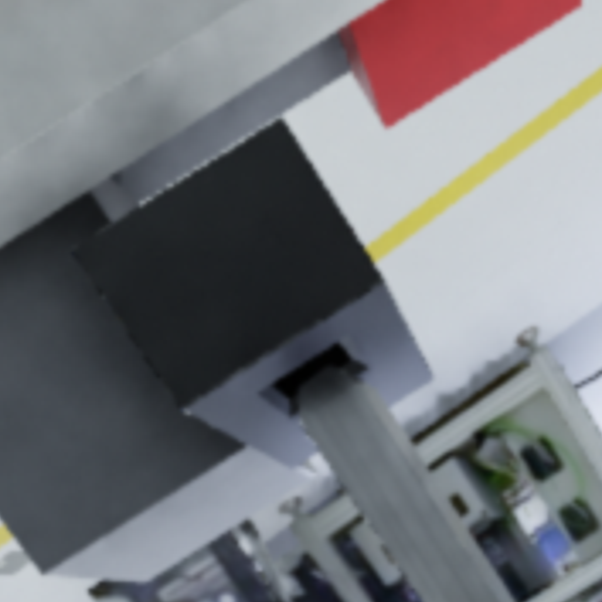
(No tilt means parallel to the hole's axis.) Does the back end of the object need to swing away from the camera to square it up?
No
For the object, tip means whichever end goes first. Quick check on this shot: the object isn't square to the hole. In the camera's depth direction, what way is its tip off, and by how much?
Toward the camera, 5°
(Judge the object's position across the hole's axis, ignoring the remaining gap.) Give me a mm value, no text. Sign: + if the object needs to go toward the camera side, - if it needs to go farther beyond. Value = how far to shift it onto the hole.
-3.7
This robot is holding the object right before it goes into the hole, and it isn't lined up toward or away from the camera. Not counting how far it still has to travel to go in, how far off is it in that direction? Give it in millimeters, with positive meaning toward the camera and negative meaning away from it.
+3.7 mm
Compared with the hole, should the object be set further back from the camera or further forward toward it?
Further back
